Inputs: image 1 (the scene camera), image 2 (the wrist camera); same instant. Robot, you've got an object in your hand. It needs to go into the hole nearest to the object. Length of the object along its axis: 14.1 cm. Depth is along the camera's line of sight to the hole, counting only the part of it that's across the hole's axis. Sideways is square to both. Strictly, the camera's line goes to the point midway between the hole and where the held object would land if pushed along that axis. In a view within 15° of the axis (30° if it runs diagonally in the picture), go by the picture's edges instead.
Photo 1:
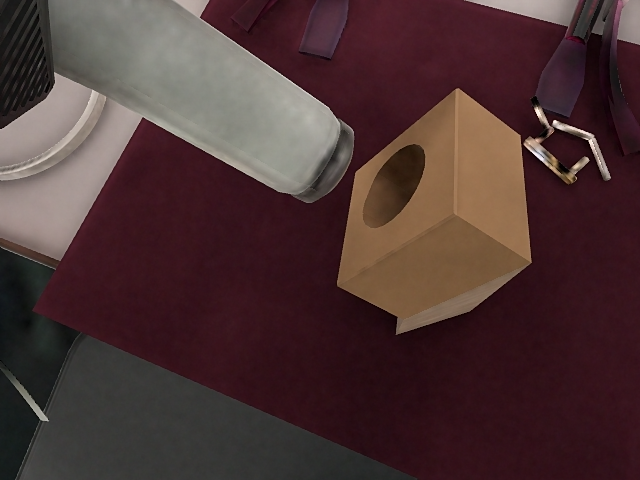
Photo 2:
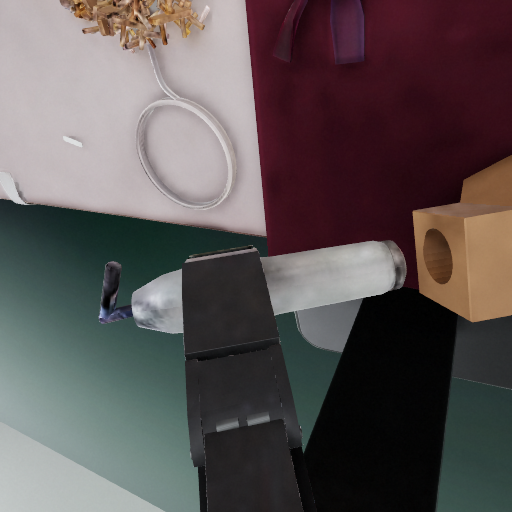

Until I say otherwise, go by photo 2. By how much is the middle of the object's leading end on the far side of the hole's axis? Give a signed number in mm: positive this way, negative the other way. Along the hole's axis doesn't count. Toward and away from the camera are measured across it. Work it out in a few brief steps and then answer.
Photo 2: leading end at [398, 263], hole at [436, 256]
Photo 1: leading end at [334, 169], hole at [392, 185]
Let g be the gap along the axis, d the offset away from photo 2's camera, and s the offset downward in photo 2
s ≈ 0.2 mm
In photo 2 it looks 16.5 mm out along the axis: 0.89 g + 0.45 d = 16.5
In photo 1 it looks 4.4 mm across the axis (down is positive): 0.9 d + 0.44 s = 4.4
Solving: g = 16.1 mm, d = 4.8 mm
Answer: 4.8
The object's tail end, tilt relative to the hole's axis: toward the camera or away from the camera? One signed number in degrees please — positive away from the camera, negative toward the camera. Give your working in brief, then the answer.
If it were straight, the object would be seen about 68° from end-on
It's seen about 68° from end-on
Its tail end leans 68 - 68 = 0°
Answer: 0
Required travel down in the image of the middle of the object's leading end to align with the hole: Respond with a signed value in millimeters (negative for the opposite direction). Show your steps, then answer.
Leading end at [398, 263], hole at [436, 256]
Gap along the axis ≈ 16.1 mm
Pushed straight in, it lands at [431, 257]
Its miss has a component of 0.3 px down in the image
Scale that way ≈ 2.16 px/mm
Offset = 0.3 / 2.16 = 0.1 mm
Answer: -0.1
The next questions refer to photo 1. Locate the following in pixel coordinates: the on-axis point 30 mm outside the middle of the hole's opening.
[301, 129]
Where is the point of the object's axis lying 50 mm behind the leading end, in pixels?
[162, 62]
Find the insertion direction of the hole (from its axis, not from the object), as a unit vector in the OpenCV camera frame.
[0.82, 0.44, 0.38]
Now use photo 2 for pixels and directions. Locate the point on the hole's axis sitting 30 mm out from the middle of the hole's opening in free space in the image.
[373, 267]
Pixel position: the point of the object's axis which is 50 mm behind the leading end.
[294, 281]
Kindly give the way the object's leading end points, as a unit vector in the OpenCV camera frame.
[0.98, -0.17, 0.05]
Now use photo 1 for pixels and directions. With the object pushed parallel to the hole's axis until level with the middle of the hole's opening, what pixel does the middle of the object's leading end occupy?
[380, 197]
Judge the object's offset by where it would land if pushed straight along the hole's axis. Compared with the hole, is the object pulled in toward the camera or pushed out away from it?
Pushed out
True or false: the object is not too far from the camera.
False
